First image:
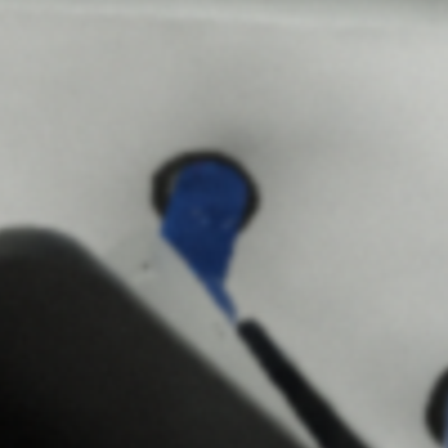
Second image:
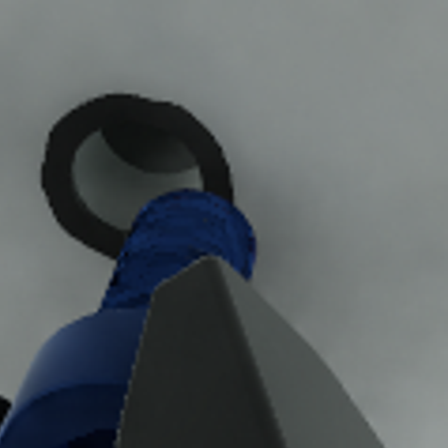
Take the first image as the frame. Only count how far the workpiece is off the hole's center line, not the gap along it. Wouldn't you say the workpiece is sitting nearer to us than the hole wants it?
Yes
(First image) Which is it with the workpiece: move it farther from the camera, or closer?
Move it farther from the camera, 5 mm.
